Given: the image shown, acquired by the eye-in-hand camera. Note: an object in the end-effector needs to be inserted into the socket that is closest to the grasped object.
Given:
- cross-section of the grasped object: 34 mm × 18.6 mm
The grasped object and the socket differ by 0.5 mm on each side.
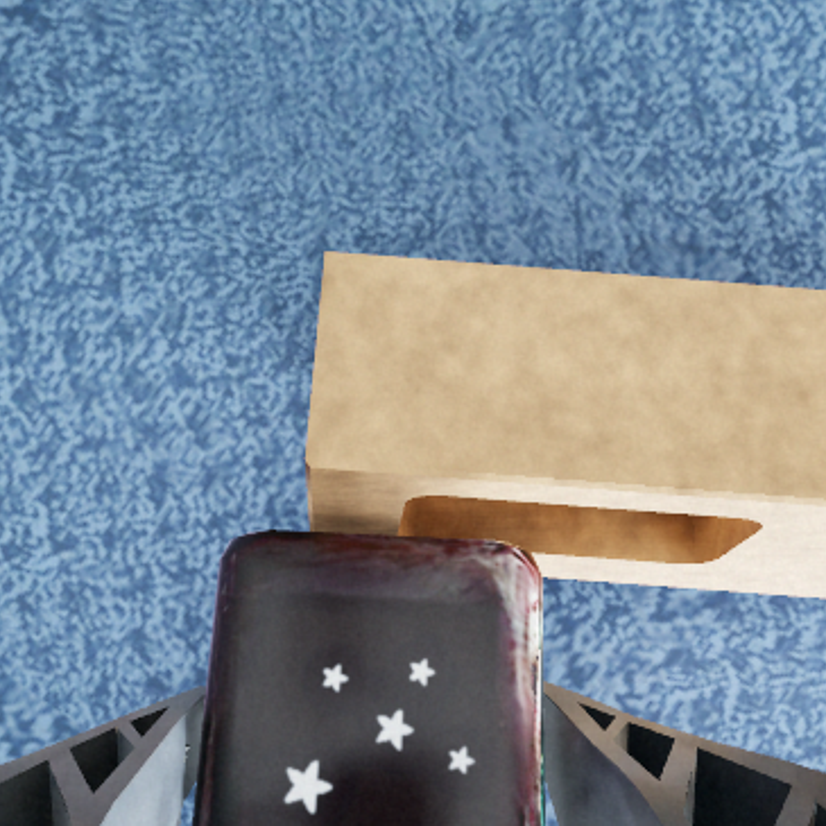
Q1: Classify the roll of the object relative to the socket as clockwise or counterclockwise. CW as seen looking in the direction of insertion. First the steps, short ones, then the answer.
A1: Across its leading end, its midline runs from (234, 546) to (528, 561)
Matched to the socket, that would run from (233, 545) to (527, 562)
So it's rolled about 2° counterclockwise
=> counterclockwise
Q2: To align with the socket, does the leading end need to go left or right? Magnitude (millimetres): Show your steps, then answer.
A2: Leading end at (381, 553), socket at (569, 532)
Gap along the axis ≈ 1.3 mm
Pushed straight in, it lands at (381, 542)
Its miss has a component of 187.4 px left
Scale that way ≈ 9.34 px/mm
Offset = 187.4 / 9.34 = 20.1 mm
=> right, 20.1 mm
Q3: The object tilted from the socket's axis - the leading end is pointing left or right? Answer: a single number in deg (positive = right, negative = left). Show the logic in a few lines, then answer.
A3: Leading end at (381, 553)
20 mm back along its center line: (372, 743)
If it were straight, that would be at (368, 743)
The difference has a component of 3.4 px right
At about 9.58 px/mm, that's 3.4 / 9.58 = 0.4 mm
Its back end leans asin(0.4 / 20) = 1° that way, so its leading end points left
=> -1
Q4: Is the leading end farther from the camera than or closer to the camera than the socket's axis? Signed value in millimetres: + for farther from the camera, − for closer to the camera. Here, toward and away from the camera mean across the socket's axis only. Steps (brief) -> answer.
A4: Leading end at (381, 553), socket at (569, 532)
Gap along the axis ≈ 1.3 mm
Pushed straight in, it lands at (381, 542)
Its miss has a component of 18.3 px farther from the camera
Scale that way ≈ 2.36 px/mm
Offset = 18.3 / 2.36 = 7.8 mm
=> 7.8
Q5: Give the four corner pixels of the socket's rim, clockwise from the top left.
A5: (407, 492), (775, 520), (707, 566), (395, 542)
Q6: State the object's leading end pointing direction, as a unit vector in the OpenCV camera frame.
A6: [0.05, -0.92, 0.38]
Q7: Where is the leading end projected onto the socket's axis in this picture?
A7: (569, 545)
